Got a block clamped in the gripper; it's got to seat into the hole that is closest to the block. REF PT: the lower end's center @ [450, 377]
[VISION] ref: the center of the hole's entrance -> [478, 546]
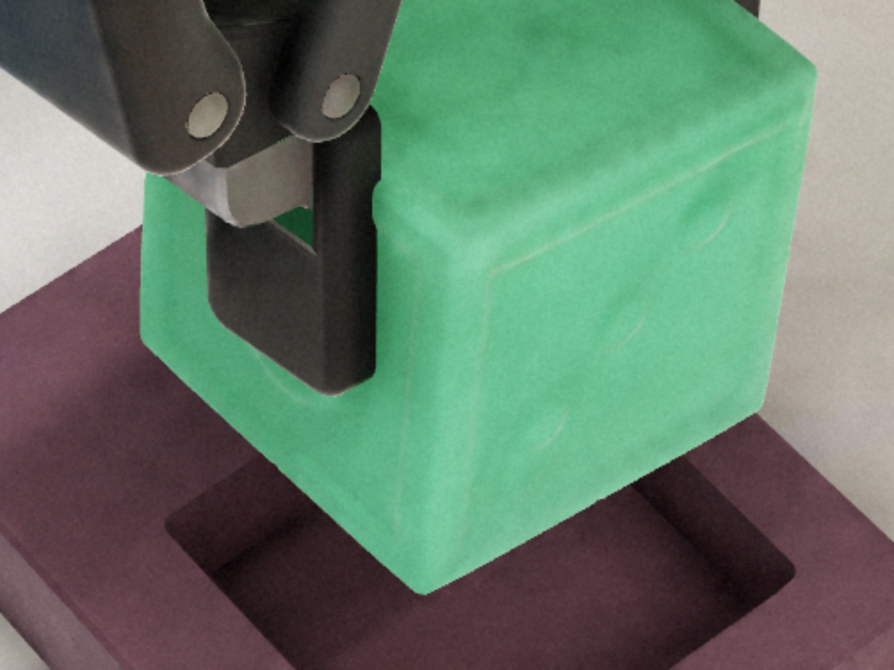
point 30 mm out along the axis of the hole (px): [472, 404]
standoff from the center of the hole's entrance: 34.3 mm
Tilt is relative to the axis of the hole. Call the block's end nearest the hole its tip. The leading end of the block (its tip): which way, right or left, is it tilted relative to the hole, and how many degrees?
Left, 6°
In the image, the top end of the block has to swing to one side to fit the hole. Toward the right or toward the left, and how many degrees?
Toward the left, 6°
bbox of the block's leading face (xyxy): [132, 171, 769, 607]
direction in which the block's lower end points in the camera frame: [-0.05, 0.75, 0.66]
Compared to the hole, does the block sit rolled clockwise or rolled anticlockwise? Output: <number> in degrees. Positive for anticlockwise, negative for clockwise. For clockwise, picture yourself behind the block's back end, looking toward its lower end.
1
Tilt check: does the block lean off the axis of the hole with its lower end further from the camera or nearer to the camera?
nearer
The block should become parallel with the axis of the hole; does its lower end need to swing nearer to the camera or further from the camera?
further
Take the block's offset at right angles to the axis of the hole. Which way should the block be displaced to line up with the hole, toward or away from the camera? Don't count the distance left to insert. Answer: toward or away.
toward
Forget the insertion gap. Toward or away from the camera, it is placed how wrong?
Too far away from the camera
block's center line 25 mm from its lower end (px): [462, 218]
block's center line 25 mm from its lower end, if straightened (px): [443, 246]
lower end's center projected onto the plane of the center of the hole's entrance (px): [459, 541]
